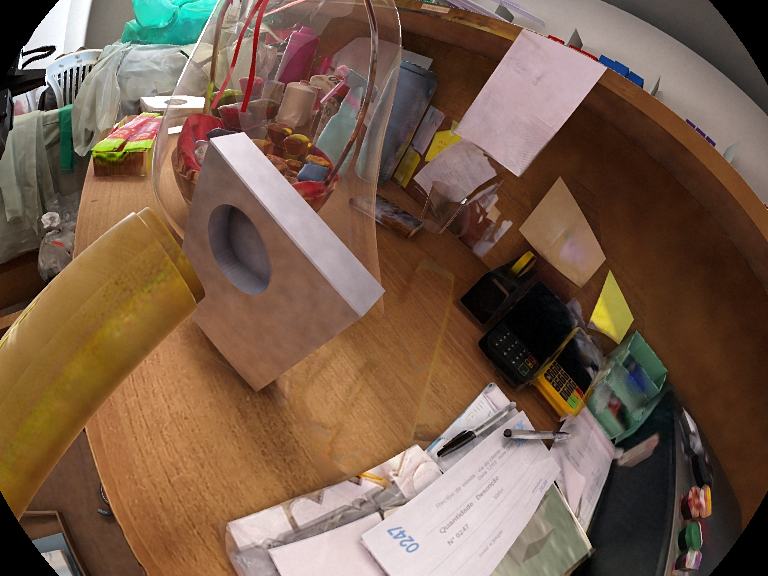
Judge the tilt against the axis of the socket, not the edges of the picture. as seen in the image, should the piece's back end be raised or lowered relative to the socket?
it should be raised.
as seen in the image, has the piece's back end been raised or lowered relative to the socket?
it's been lowered.
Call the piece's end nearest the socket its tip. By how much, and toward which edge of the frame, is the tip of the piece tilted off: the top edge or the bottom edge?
9° toward the top edge
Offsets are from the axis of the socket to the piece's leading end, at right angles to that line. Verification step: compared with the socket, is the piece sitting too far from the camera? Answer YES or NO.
NO
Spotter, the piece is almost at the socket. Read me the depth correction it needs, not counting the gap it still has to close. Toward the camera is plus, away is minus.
-15.0 mm
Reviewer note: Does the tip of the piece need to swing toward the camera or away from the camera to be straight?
The tip needs to swing 12° away from the camera.
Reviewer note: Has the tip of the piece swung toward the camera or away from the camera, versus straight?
The tip has swung 12° toward the camera.
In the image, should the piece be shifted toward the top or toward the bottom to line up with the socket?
Toward the bottom
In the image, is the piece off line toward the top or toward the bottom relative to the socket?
Toward the top
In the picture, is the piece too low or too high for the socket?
It's too high in the picture.
